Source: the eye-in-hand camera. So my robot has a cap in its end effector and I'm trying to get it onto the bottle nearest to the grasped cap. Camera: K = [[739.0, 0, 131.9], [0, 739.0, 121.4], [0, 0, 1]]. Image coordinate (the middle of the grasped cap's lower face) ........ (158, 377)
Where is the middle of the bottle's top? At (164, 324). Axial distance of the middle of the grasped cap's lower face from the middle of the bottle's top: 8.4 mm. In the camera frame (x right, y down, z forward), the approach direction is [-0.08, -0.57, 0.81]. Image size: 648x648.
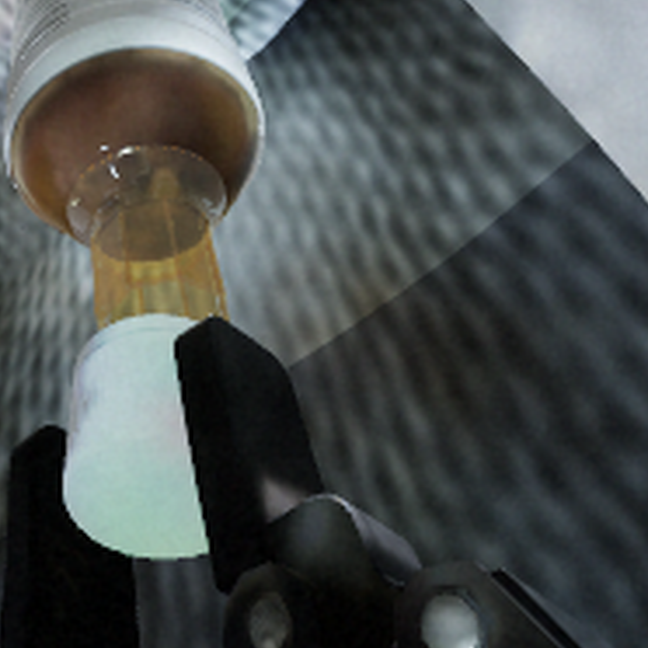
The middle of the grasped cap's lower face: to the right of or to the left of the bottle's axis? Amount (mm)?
Left, 2 mm
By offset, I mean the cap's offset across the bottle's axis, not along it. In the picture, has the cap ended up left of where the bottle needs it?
Yes
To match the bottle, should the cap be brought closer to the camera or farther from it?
Closer
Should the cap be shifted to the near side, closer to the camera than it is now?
Yes
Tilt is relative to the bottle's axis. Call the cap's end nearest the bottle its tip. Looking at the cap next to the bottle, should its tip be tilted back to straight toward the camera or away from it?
Its tip should be tilted back toward the camera.
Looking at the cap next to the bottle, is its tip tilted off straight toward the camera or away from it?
Its tip is tilted off away from the camera.
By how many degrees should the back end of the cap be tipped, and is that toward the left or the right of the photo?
4.4°, toward the right.
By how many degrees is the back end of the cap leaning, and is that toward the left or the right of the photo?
4.4°, toward the left.
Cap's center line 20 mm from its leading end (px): (161, 480)
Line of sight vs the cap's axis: 49.0°
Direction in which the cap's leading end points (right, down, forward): [0.00, -0.50, 0.87]
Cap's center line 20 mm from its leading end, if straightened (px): (172, 486)
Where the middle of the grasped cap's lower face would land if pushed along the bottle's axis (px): (153, 338)
